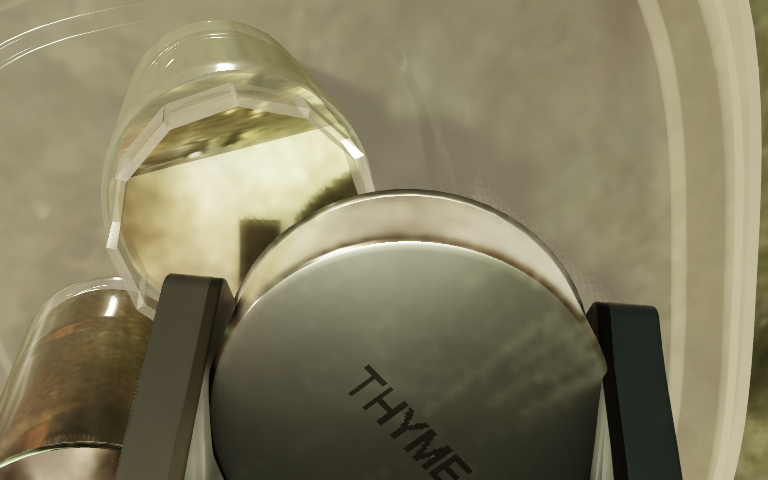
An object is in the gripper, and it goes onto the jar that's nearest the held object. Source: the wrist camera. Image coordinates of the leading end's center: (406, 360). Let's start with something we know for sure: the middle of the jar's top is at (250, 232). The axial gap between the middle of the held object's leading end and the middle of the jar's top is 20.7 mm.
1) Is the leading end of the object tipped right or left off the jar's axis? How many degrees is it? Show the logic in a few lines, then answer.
Leading end at (406, 360)
10 mm back along its center line: (407, 405)
If it were straight, that would be at (430, 405)
The difference has a component of 21.2 px left
At about 8.95 px/mm, that's 21.2 / 8.95 = 2.4 mm
Its rear end leans asin(2.4 / 10) = 14° that way, so its leading end points right
Answer: right, 14 degrees

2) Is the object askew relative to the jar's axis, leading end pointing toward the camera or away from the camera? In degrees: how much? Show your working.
Leading end at (406, 360)
10 mm back along its center line: (407, 405)
If it were straight, that would be at (430, 405)
The difference has a component of 7.0 px toward the camera
At about 7.3 px/mm, that's 7.0 / 7.3 = 1.0 mm
Its rear end leans asin(1.0 / 10) = 6° that way, so its leading end points away from the camera
Answer: away, 6 degrees

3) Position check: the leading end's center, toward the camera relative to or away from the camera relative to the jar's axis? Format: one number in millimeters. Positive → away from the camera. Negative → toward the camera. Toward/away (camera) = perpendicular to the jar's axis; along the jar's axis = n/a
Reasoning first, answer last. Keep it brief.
Leading end at (406, 360), jar at (250, 232)
Gap along the axis ≈ 20.7 mm
Pushed straight on, it lands at (369, 290)
Its miss has a component of 98.2 px away from the camera
Scale that way ≈ 6.36 px/mm
Offset = 98.2 / 6.36 = 15.4 mm
Answer: 15.4

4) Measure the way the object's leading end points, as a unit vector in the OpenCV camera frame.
[0.02, -0.35, 0.94]
